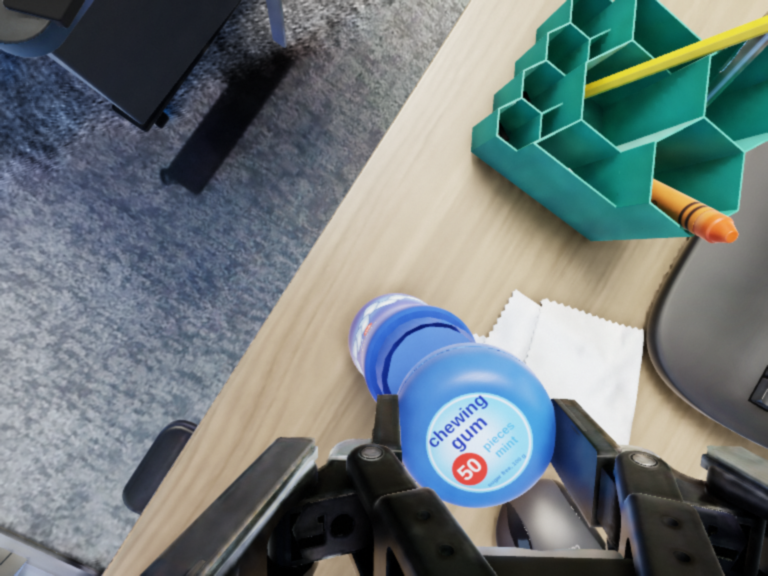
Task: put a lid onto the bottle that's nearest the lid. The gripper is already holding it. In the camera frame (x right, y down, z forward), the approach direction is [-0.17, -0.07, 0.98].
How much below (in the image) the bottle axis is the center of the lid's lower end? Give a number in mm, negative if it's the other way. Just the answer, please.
+4.7
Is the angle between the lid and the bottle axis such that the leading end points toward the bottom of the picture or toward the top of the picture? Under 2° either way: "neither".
up
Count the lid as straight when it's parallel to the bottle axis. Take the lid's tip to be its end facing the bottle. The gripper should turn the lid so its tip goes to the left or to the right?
So the tip goes to the left.
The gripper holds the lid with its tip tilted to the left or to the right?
The tip is tilted to the right.
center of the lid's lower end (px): (469, 415)
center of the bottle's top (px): (435, 374)
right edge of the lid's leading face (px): (547, 418)
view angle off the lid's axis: 25°
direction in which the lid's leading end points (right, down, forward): [0.04, -0.16, 0.99]
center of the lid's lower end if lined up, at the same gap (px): (466, 403)
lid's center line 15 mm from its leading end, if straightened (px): (485, 431)
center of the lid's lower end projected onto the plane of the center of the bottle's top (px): (438, 385)
